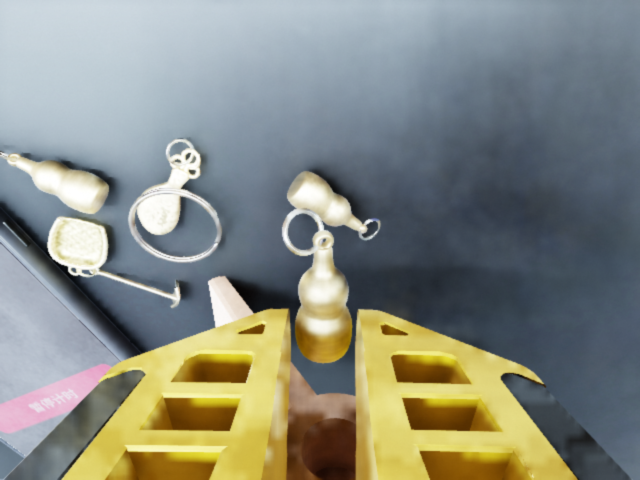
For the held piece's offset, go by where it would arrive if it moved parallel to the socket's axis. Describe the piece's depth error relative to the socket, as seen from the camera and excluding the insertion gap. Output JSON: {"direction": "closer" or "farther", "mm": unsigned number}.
{"direction": "farther", "mm": 7.6}
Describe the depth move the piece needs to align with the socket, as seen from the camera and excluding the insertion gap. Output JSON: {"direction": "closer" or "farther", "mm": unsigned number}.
{"direction": "closer", "mm": 7.6}
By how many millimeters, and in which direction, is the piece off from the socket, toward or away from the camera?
7.6 mm away from the camera
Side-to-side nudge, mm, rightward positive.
2.6 mm
